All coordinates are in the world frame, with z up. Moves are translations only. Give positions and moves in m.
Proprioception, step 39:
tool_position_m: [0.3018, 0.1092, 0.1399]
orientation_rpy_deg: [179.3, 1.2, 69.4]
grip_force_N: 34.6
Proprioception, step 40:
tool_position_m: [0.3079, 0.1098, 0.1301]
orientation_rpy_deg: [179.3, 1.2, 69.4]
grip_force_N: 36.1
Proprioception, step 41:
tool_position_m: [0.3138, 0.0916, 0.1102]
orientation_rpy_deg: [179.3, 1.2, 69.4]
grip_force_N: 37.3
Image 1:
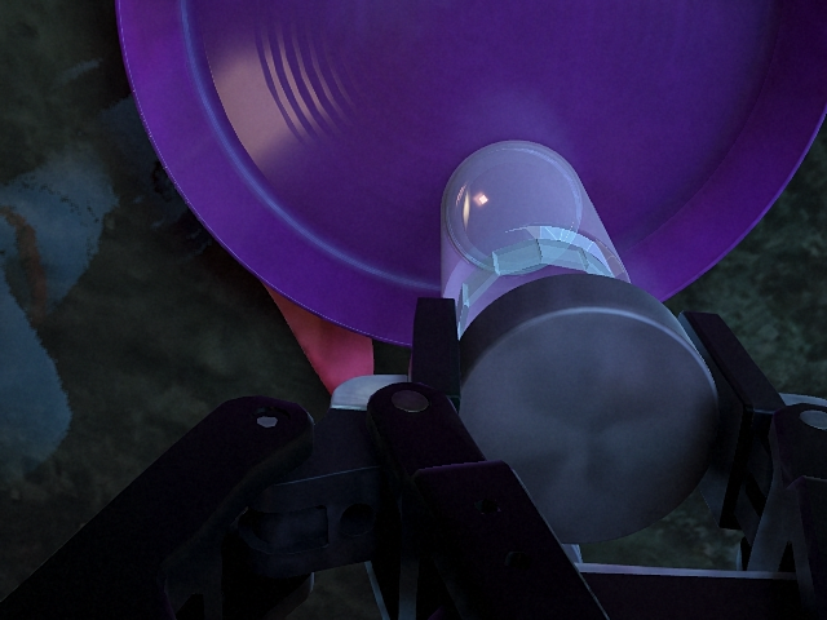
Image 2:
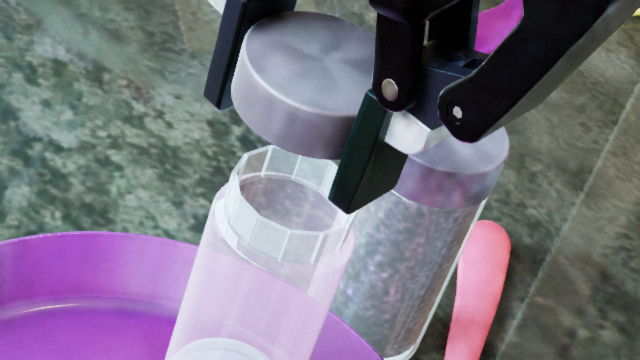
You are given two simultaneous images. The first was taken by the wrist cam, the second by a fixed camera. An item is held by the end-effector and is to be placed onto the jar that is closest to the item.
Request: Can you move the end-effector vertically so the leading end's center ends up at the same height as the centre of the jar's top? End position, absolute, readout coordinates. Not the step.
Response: [0.3138, 0.0916, 0.0770]
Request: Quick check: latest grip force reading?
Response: 37.3 N
